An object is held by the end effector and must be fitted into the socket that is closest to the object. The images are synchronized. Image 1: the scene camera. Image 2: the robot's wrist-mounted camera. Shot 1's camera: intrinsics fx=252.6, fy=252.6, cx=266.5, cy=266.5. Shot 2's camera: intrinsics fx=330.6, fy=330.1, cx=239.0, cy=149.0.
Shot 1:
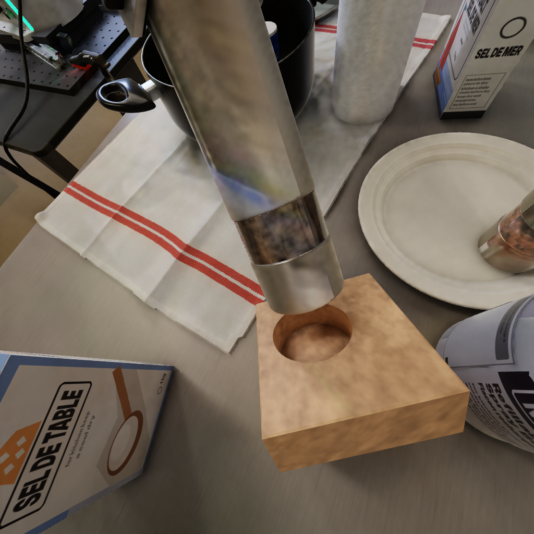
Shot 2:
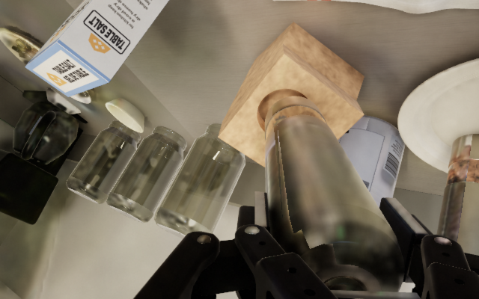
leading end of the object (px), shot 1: (305, 292)
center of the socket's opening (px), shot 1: (310, 329)
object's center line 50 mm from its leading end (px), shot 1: (280, 225)
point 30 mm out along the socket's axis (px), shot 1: (302, 296)
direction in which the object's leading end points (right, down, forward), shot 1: [0.36, 0.87, 0.33]
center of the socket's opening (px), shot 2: (284, 115)
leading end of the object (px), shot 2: (293, 123)
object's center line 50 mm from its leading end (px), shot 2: (298, 141)
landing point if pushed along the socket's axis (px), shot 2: (291, 111)
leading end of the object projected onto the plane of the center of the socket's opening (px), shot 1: (312, 321)
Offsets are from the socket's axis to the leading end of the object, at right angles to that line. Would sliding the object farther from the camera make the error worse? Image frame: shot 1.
Yes
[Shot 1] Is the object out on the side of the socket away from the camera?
Yes
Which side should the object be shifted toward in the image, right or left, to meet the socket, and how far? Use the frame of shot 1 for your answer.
Left, 2.9 mm
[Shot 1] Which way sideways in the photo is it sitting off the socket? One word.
right
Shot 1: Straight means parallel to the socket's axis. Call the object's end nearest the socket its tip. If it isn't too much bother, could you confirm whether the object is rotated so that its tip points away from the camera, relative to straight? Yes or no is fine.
No
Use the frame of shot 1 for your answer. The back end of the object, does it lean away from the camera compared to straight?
Yes
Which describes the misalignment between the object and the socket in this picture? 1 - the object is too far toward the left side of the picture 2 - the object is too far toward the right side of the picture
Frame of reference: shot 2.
2
